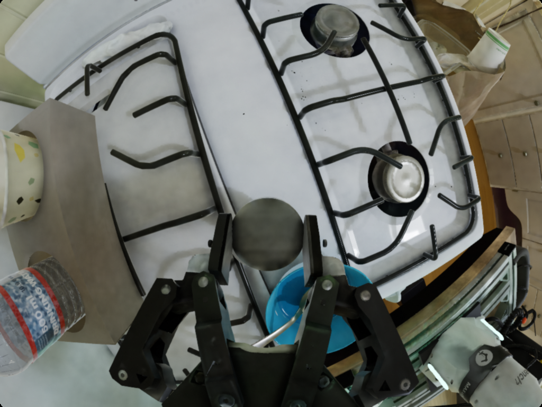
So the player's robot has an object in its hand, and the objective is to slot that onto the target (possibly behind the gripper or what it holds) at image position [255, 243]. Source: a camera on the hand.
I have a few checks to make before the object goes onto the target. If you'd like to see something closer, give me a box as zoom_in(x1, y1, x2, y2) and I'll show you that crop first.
zoom_in(210, 150, 360, 300)
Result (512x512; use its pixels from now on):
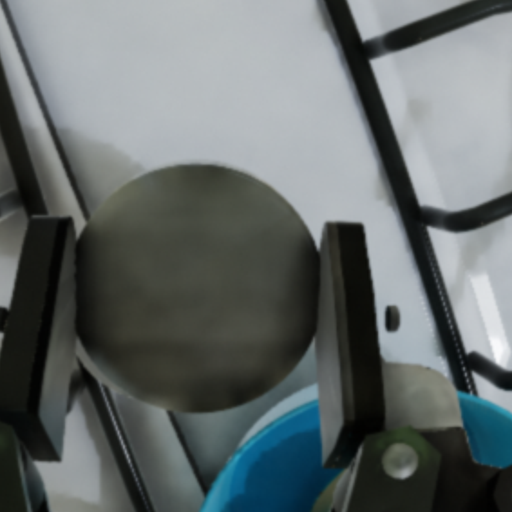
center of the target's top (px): [156, 318]
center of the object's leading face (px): [196, 277]
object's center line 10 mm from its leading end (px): [195, 289]
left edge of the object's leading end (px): [78, 277]
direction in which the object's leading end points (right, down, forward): [-0.01, -0.09, 1.00]
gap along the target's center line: 14 mm
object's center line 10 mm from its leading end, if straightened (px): [196, 290]
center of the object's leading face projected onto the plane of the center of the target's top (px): [196, 262]

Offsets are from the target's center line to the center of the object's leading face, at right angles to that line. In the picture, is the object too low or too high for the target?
It's too high in the picture.

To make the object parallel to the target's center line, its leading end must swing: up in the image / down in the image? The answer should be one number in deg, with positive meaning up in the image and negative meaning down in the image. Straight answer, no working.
1
